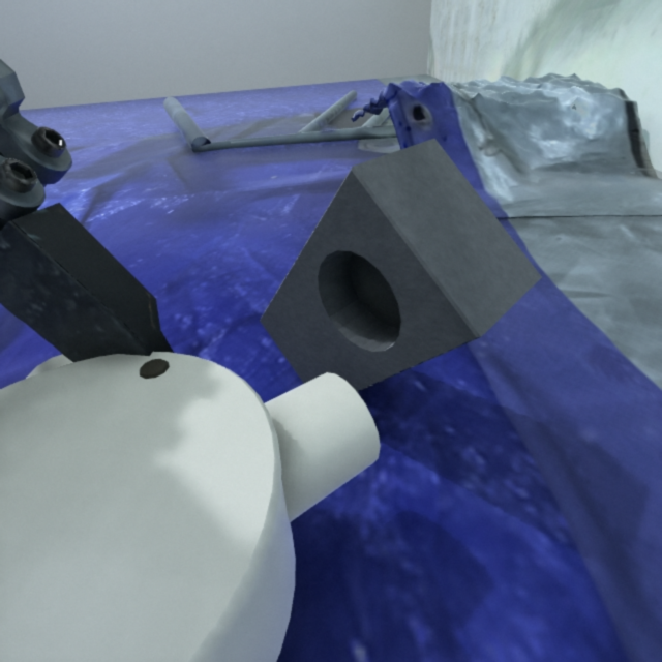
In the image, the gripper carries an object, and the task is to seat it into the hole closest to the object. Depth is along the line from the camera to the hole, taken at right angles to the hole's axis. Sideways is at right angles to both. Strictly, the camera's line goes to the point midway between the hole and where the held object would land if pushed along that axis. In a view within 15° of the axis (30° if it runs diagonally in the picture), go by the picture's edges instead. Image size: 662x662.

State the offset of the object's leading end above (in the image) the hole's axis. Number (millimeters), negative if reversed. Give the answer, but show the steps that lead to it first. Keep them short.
Leading end at (348, 416), hole at (355, 303)
Gap along the axis ≈ 18.9 mm
Pushed straight in, it lands at (394, 376)
Its miss has a component of 81.6 px toward the bottom of the picture
Scale that way ≈ 3.66 px/mm
Offset = 81.6 / 3.66 = 22.3 mm
Answer: -22.3
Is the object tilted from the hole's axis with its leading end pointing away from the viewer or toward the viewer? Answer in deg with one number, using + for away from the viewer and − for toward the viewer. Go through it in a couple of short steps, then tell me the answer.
If it were straight, the object would be seen about 64° from end-on
It's seen about 67° from end-on
Its tail end leans 67 - 64 = 3° away from the viewer, so its leading end points toward the viewer
Answer: -3
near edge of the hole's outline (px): (383, 275)
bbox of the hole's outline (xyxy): [318, 250, 400, 351]
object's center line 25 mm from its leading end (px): (258, 470)
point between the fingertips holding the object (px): (146, 577)
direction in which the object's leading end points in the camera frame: [0.81, -0.36, 0.46]
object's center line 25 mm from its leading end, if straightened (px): (268, 486)
